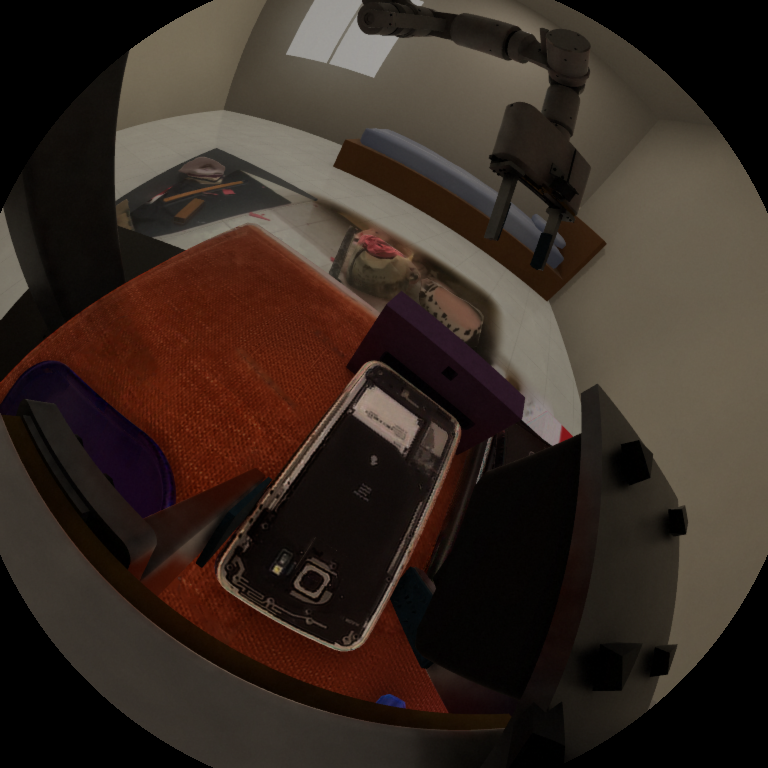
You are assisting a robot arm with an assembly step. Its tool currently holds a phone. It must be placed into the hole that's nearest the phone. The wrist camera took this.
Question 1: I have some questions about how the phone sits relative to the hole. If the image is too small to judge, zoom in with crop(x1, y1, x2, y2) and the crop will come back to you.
crop(150, 220, 580, 650)
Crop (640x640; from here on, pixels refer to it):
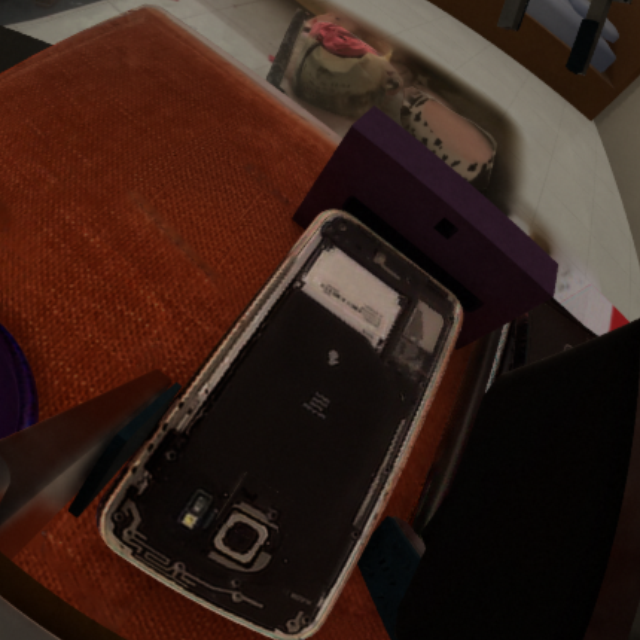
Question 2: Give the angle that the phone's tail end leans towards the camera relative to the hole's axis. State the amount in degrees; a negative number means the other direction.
-3
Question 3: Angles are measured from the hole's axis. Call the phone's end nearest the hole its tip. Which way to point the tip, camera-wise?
Away from the camera.
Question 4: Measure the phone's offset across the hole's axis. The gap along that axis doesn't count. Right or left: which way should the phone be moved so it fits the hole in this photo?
right
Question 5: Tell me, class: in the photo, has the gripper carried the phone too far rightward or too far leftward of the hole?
It has carried it too far leftward.
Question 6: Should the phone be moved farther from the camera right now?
Yes
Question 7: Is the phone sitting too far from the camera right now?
No
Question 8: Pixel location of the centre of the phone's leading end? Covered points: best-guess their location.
(398, 258)
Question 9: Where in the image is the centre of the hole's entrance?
(413, 256)
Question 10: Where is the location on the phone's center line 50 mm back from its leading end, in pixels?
(343, 356)
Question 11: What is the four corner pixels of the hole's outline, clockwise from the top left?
(350, 193), (485, 304), (469, 314), (339, 208)
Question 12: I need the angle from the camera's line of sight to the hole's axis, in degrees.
45 deg
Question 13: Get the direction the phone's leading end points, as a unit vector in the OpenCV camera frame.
[0.44, -0.64, 0.63]
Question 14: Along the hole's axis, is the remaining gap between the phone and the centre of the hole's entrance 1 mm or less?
no
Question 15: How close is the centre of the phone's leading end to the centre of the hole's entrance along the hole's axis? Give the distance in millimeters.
6.8 mm
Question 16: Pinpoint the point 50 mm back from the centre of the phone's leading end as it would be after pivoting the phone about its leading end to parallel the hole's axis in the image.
(343, 351)
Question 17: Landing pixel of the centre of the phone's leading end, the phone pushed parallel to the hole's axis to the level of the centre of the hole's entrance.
(404, 247)
